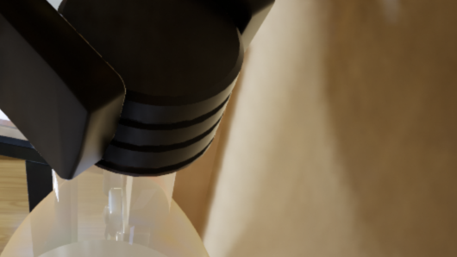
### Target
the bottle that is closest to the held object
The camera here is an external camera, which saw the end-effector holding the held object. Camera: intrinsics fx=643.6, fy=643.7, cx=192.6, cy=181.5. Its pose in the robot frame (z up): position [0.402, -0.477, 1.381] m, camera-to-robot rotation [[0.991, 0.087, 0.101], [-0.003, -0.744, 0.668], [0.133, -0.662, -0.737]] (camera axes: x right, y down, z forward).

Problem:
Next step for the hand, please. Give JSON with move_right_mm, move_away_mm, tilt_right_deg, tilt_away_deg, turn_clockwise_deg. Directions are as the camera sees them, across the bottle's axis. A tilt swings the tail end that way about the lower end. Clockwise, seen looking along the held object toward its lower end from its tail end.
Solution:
{"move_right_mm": -3.0, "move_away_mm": 4.1, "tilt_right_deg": -5, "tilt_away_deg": 6, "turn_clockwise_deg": 0}
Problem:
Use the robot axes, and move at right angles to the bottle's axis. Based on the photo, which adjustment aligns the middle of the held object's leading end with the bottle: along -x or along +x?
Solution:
-x
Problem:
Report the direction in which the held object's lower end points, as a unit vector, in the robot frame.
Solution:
[-0.09, 0.11, -0.99]
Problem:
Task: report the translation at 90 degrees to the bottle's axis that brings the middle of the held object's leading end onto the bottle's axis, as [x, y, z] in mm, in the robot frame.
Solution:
[-3.1, 4.0, 0.0]
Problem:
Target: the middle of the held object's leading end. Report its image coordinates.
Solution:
[135, 109]
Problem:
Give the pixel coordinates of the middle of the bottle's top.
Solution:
[115, 150]
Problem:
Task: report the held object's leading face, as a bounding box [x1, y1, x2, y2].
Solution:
[49, 49, 216, 177]
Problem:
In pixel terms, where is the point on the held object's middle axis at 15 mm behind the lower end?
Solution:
[149, 47]
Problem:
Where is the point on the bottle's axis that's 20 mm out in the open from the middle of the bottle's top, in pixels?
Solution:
[120, 71]
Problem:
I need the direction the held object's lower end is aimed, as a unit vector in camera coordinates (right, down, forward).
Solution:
[-0.22, 0.57, 0.79]
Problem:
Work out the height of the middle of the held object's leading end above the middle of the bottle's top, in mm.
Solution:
15.1 mm
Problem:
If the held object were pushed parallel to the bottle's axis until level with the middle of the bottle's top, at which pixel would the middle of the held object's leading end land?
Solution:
[130, 166]
